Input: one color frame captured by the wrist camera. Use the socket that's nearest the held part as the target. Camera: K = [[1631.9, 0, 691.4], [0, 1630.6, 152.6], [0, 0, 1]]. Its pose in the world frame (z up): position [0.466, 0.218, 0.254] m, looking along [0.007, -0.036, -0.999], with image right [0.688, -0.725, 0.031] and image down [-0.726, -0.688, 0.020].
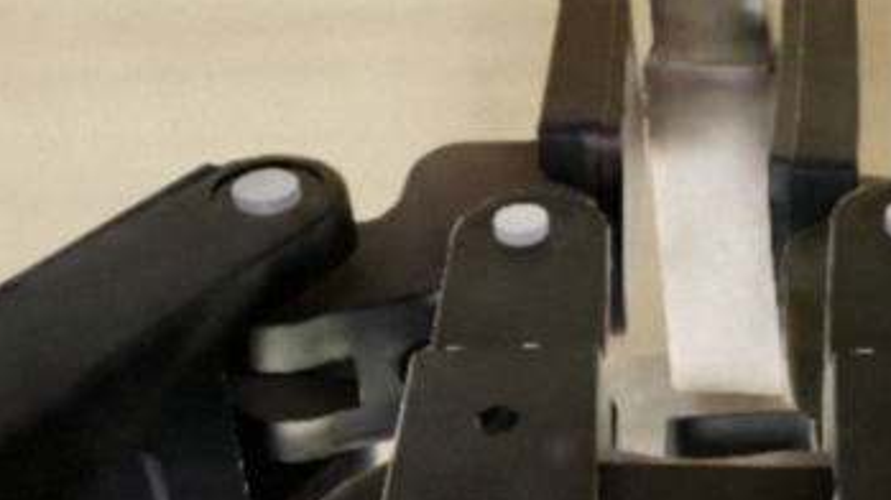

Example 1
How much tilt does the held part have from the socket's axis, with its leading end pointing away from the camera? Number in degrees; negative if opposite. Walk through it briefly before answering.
If it were straight, the held part would be seen about 51° from end-on
It's seen about 53° from end-on
Its tail end leans 53 - 51 = 2° farther from the camera, so its leading end points closer to the camera
=> -2
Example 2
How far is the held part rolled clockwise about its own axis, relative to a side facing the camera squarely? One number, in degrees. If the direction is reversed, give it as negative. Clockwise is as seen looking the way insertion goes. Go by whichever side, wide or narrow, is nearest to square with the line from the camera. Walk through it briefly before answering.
Across its leading end, its midline runs from [676, 379] to [803, 385]
Square to the camera, that would run from [675, 386] to [804, 378]
So it's rolled about 11° clockwise
=> +11
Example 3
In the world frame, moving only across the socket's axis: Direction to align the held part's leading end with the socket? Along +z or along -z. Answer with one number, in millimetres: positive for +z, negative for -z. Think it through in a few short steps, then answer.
Move right ≈ -0.1 mm, along [0.76, -0.65, 0.04]
Move farther from the camera ≈ -6.2 mm, along [0.35, 0.35, -0.87]
z: -0.1 × 0.04 + -6.2 × -0.87 = 5.4 mm
=> +5.4
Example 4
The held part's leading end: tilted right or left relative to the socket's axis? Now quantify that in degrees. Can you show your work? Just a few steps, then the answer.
Leading end at [739, 382]
30 mm back along its center line: [723, 155]
If it were straight, that would be at [717, 160]
The difference has a component of 6.9 px right
At about 9.45 px/mm, that's 6.9 / 9.45 = 0.7 mm
Its tail end leans asin(0.7 / 30) = 1° that way, so its leading end points left
=> Left, 1°
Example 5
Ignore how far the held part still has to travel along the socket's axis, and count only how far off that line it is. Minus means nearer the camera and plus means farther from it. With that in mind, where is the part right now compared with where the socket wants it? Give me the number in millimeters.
+6.2 mm
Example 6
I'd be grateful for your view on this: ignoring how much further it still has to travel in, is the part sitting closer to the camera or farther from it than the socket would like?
farther
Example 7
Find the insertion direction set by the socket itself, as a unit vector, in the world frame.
[-0.55, -0.67, -0.49]
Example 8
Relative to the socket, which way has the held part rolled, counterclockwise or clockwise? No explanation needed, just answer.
Clockwise
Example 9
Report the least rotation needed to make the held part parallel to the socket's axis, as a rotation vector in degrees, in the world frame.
[1, -2, 1]
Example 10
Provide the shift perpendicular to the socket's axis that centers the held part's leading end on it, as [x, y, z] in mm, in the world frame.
[-2.2, -2.1, 5.4]
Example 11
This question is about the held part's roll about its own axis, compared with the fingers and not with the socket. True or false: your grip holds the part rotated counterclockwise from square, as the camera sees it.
False
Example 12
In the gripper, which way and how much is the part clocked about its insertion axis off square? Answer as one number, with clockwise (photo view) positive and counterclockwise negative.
8°
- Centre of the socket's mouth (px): [744, 439]
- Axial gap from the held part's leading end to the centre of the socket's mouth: 3.3 mm
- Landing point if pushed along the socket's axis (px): [741, 404]
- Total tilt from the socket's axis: 2°
